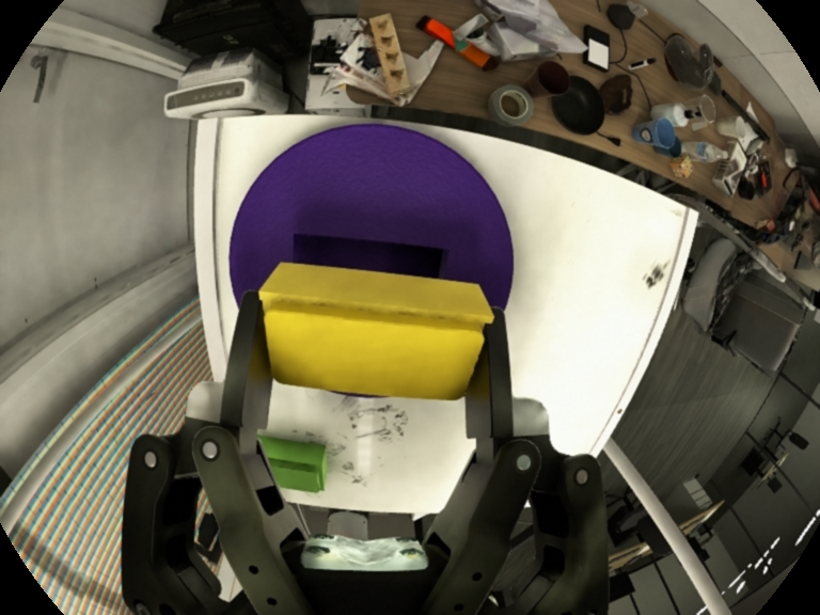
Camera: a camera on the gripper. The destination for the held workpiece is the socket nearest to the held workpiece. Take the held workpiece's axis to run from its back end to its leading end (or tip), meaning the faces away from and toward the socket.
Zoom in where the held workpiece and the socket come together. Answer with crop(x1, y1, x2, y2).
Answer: crop(190, 150, 510, 470)
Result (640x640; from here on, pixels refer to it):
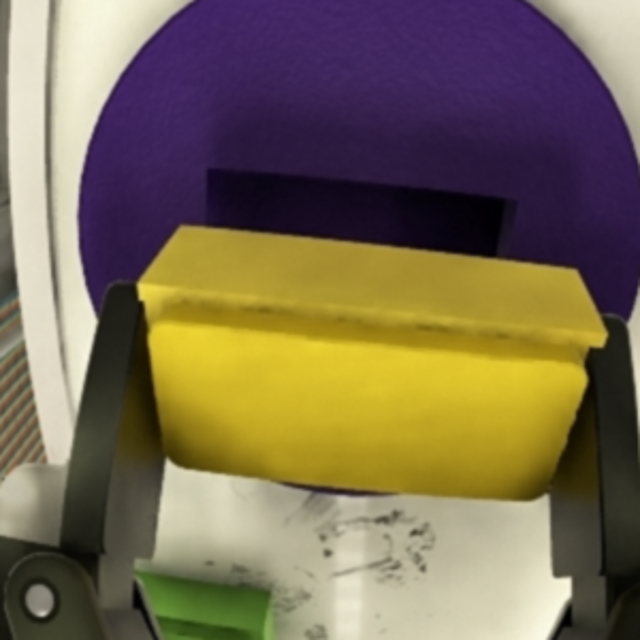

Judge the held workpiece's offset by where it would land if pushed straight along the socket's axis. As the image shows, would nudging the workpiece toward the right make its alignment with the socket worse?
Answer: Yes

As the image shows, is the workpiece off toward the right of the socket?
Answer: Yes

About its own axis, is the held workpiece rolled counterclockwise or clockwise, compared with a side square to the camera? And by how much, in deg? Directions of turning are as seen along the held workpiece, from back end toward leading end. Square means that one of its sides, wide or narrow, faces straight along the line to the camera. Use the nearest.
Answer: Clockwise, 1 degree

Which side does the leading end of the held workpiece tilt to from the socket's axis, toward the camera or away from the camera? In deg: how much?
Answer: Toward, 8 degrees

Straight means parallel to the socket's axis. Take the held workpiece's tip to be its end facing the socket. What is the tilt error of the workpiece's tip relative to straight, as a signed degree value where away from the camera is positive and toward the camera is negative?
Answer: -8°

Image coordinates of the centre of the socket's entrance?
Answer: [353, 259]

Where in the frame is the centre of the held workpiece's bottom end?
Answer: [369, 331]

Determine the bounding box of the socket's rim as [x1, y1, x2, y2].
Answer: [205, 167, 518, 346]

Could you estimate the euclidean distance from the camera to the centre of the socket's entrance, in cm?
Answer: 13.9 cm

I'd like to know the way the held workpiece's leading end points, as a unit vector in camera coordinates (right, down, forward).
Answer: [-0.04, -0.52, 0.85]

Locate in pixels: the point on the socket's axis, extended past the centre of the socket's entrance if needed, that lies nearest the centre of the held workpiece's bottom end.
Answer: [338, 326]

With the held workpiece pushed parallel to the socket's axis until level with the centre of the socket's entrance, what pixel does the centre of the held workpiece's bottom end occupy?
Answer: [377, 263]
